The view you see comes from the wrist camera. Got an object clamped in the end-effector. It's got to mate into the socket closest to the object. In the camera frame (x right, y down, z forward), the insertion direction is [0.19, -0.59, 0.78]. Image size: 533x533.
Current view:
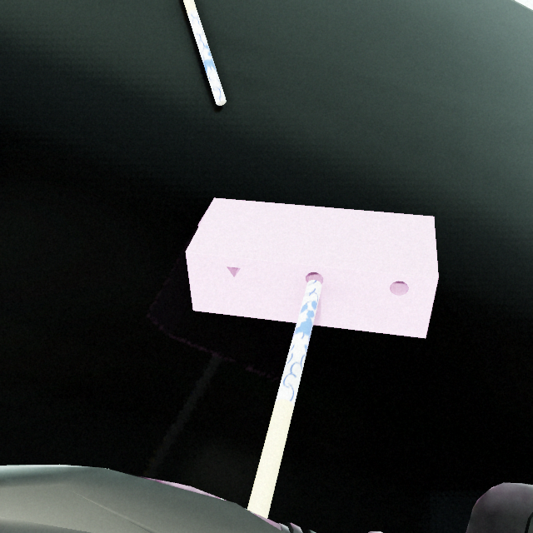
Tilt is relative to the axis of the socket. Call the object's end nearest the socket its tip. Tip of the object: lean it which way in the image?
Left
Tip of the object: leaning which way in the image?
Right
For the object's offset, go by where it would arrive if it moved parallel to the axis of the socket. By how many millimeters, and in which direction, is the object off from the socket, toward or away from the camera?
2.2 mm away from the camera
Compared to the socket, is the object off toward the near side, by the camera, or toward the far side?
Toward the far side, 2.2 mm.
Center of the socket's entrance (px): (314, 279)
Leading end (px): (314, 284)
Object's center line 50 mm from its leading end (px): (296, 358)
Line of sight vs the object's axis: 39°
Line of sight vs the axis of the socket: 39°
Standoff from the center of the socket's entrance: 1.2 mm
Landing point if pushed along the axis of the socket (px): (315, 283)
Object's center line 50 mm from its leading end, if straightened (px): (299, 359)
